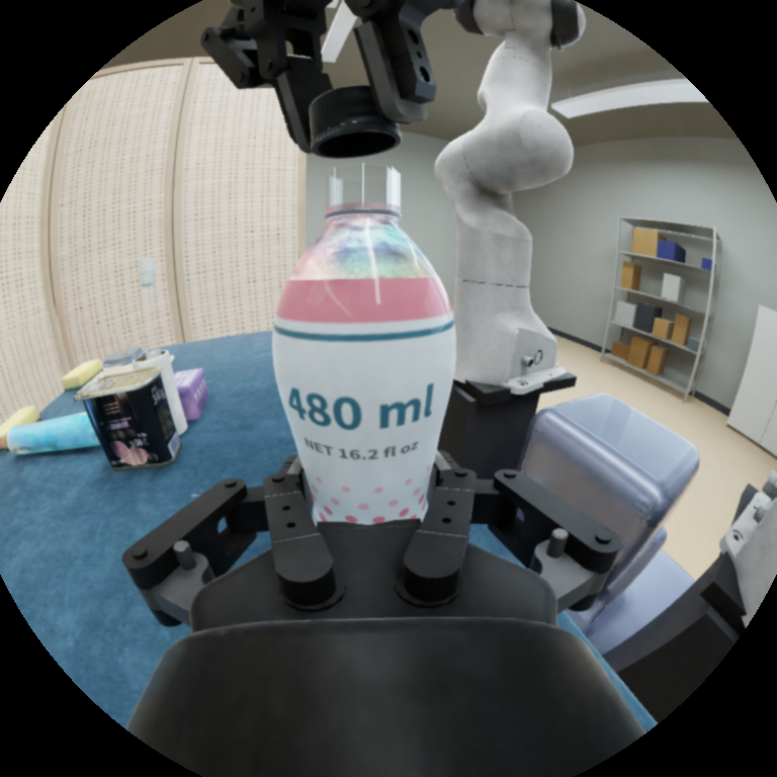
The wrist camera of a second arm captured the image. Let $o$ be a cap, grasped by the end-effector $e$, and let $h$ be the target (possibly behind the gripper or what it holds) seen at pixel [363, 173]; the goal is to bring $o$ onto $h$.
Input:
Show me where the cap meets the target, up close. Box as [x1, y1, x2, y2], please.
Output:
[260, 50, 440, 230]
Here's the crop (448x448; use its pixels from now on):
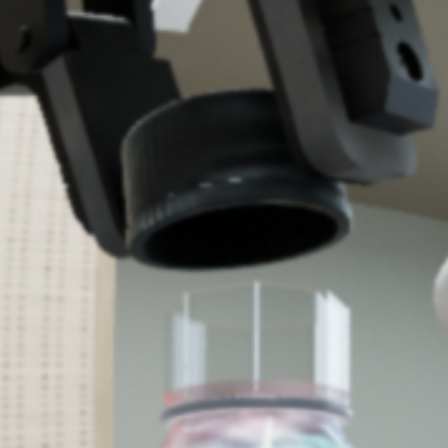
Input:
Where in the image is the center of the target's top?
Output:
(256, 308)
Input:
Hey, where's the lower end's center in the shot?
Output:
(240, 238)
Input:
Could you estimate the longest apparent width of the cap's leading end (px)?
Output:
226 px
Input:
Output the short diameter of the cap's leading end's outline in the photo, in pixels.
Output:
68 px
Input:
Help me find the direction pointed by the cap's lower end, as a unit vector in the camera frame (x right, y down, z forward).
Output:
[0.10, 0.88, 0.46]
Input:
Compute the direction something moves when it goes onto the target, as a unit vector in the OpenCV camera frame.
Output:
[-0.01, 0.91, 0.41]
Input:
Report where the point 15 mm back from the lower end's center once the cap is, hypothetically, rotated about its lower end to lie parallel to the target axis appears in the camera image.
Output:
(243, 153)
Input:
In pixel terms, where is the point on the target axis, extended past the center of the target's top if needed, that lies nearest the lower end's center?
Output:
(257, 244)
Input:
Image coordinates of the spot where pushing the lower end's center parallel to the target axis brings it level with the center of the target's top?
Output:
(239, 303)
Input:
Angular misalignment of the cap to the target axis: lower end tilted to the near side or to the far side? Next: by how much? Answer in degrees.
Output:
far side, 2.7 degrees
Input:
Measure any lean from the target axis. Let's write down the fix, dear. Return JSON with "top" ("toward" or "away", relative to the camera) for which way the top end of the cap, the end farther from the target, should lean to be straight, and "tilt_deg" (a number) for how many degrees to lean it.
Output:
{"top": "away", "tilt_deg": 2.7}
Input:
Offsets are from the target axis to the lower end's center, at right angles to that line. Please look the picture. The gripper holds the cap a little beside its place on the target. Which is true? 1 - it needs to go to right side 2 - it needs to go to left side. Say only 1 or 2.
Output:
1
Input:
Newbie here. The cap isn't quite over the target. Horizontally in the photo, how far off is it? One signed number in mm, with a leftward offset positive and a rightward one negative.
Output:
+2.4 mm
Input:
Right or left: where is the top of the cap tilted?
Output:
left
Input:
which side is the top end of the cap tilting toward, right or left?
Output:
left
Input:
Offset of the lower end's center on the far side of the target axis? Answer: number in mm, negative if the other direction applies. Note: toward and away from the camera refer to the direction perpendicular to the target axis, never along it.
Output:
-2.4
